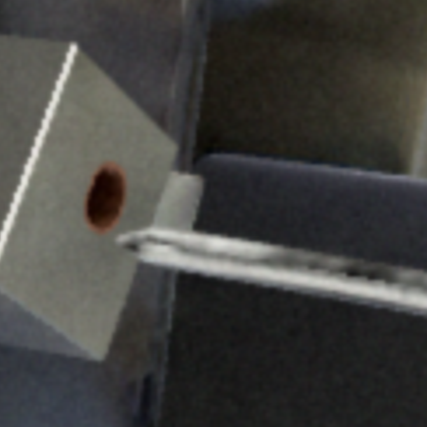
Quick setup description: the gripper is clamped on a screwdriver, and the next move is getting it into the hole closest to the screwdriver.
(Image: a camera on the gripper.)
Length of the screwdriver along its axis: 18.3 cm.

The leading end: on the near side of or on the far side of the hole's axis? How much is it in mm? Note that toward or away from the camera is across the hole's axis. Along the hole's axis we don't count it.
Near side, 0.6 mm
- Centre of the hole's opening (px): (105, 198)
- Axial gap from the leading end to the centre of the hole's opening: 2.9 mm
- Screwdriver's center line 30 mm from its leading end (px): (320, 272)
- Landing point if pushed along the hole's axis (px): (96, 236)
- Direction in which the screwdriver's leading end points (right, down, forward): [-0.84, -0.13, 0.53]
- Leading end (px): (118, 239)
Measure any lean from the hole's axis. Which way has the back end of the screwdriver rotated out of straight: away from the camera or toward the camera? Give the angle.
Toward the camera, 15°
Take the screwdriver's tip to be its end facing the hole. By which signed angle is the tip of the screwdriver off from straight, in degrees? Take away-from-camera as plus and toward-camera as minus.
+15°
